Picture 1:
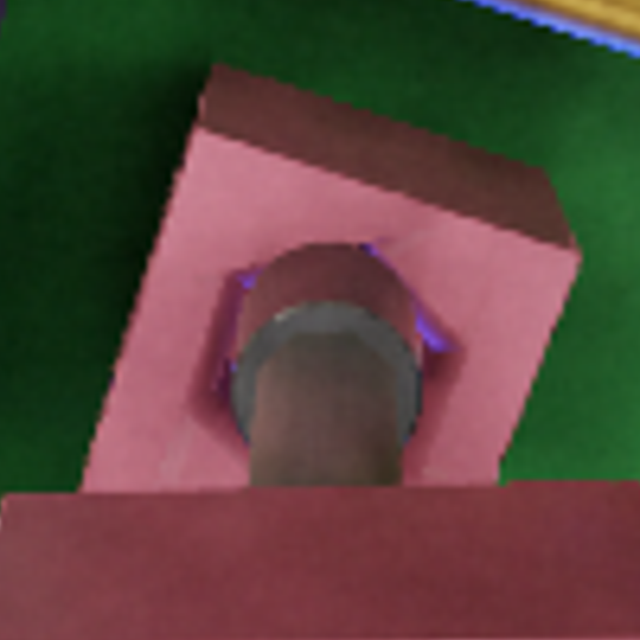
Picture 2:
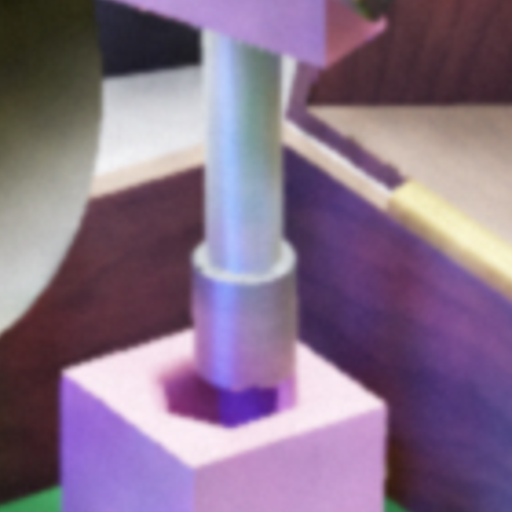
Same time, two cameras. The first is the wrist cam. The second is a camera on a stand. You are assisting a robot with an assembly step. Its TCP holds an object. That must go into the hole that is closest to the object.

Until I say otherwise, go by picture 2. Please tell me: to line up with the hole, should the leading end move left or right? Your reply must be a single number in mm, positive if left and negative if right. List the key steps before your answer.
Leading end at (245, 366), hole at (223, 387)
Gap along the axis ≈ 1.0 mm
Pushed straight in, it lands at (245, 374)
Its miss has a component of 22.0 px right
Scale that way ≈ 9.06 px/mm
Offset = 22.0 / 9.06 = 2.4 mm
=> +2.4
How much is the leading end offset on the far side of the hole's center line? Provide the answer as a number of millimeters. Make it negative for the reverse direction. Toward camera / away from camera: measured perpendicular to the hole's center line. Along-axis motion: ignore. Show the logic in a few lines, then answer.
Picture 2: leading end at (245, 366), hole at (223, 387)
Picture 1: leading end at (327, 326), hole at (324, 378)
Let g be the gap along the axis, d the offset away from picture 2's camera, and s the offset to the right in picture 2
s ≈ 2.4 mm
In picture 2 it looks 2.4 mm out along the axis: 0.87 g + 0.49 d = 2.4
In picture 1 it looks -3.4 mm out along the axis: 0.29 g - 0.77 d - 0.57 s = -3.4
Solving: g = 1.0 mm, d = 3.0 mm
=> +3.0
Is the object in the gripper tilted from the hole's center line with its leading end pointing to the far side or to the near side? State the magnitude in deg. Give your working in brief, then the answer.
If it were straight, the object would be seen about 61° from end-on
It's seen about 60° from end-on
Its tail end leans 61 - 60 = 1° to the near side, so its leading end points to the far side
=> Far side, 1°
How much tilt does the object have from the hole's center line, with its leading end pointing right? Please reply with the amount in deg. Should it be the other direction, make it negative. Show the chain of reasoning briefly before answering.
Leading end at (245, 366)
30 mm back along its center line: (243, 126)
If it were straight, that would be at (248, 124)
The difference has a component of 5.7 px left
At about 9.2 px/mm, that's 5.7 / 9.2 = 0.6 mm
Its tail end leans asin(0.6 / 30) = 1° that way, so its leading end points right
=> +1
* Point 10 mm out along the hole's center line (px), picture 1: (324, 425)
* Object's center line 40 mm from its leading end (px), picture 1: (323, 564)
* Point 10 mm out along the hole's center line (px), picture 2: (224, 307)
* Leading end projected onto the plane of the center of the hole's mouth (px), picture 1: (327, 321)
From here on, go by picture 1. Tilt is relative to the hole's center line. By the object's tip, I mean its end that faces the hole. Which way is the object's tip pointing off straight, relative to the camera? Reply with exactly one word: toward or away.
toward
